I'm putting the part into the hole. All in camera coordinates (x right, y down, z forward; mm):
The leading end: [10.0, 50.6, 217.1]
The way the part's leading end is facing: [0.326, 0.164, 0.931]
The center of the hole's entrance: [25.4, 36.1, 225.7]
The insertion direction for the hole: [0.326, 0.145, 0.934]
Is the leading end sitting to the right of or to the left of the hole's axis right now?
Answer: left

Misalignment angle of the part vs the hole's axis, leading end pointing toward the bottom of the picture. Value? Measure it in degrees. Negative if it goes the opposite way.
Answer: 1

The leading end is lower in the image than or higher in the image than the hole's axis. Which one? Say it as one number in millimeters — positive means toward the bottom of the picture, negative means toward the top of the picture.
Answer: 15.7

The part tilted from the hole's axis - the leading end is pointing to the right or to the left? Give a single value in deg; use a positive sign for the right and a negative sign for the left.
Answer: 0
